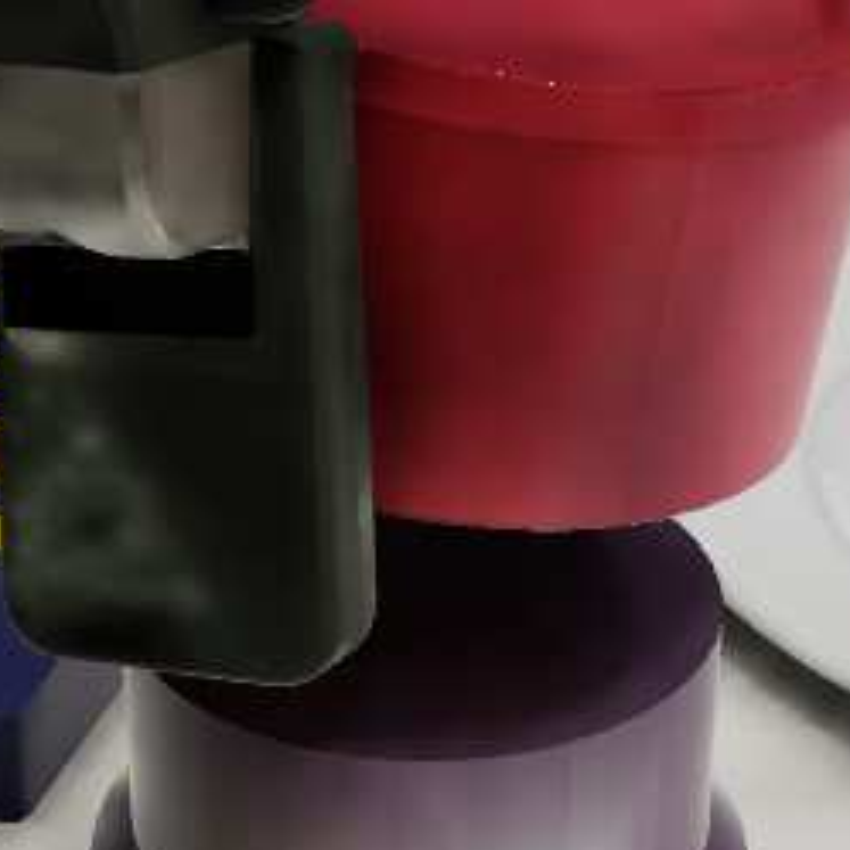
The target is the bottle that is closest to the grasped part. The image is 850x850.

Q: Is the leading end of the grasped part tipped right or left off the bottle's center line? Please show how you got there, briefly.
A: Leading end at (425, 344)
20 mm back along its center line: (474, 56)
If it were straight, that would be at (429, 56)
The difference has a component of 44.8 px right
At about 15.92 px/mm, that's 44.8 / 15.92 = 2.8 mm
Its rear end leans asin(2.8 / 20) = 8° that way, so its leading end points left
Final answer: Left
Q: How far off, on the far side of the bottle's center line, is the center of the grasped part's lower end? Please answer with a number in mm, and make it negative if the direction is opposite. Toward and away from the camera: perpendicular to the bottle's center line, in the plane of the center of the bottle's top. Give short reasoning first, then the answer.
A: Leading end at (425, 344), bottle at (423, 585)
Gap along the axis ≈ 18.5 mm
Pushed straight on, it lands at (422, 585)
Its miss has a component of 0.5 px to the far side
Scale that way ≈ 7.33 px/mm
Offset = 0.5 / 7.33 = 0.1 mm
Final answer: 0.1
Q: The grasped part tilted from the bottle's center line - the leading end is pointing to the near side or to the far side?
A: Near side
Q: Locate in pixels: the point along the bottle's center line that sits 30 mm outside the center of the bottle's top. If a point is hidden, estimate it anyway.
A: (429, 182)
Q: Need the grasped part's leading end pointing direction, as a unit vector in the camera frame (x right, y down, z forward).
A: [-0.15, 0.88, 0.46]
